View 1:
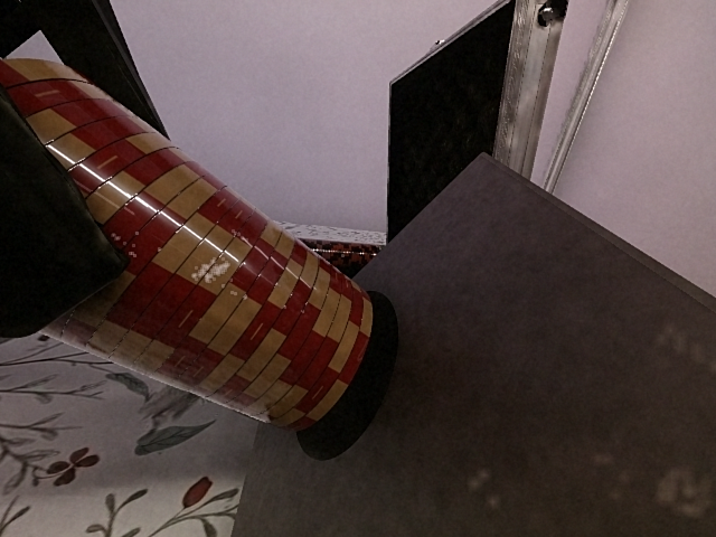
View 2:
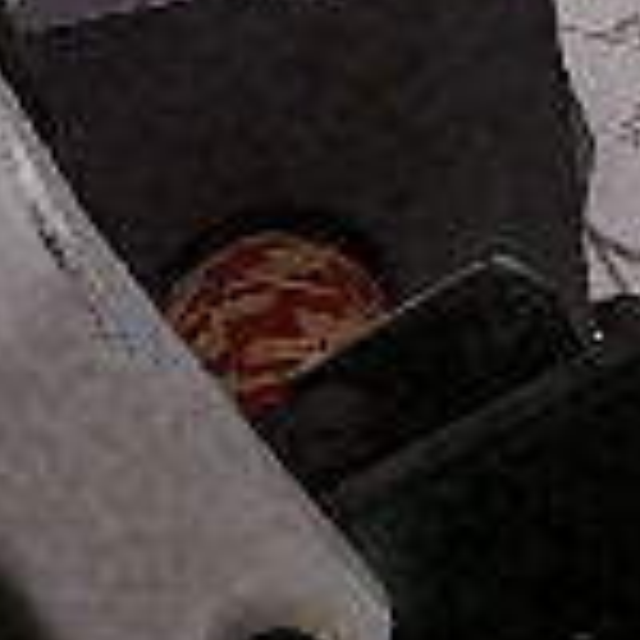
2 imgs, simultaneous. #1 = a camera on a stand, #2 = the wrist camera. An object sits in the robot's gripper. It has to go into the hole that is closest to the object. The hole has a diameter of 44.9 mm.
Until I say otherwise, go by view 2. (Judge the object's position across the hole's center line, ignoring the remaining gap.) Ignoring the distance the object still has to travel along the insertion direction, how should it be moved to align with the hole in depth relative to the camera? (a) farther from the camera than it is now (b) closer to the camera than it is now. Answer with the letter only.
a

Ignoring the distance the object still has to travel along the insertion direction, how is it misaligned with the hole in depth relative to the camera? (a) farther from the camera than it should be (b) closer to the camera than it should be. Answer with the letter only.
b

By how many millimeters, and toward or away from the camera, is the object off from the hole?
1 mm toward the camera.

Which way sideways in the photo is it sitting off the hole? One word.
left

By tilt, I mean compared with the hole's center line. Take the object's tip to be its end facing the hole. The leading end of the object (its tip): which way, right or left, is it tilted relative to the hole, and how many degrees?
Right, 2.1°

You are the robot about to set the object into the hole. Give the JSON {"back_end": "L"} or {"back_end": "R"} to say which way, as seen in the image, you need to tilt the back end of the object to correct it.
{"back_end": "R"}

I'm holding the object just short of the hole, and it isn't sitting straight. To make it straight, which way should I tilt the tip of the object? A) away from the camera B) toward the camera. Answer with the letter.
B
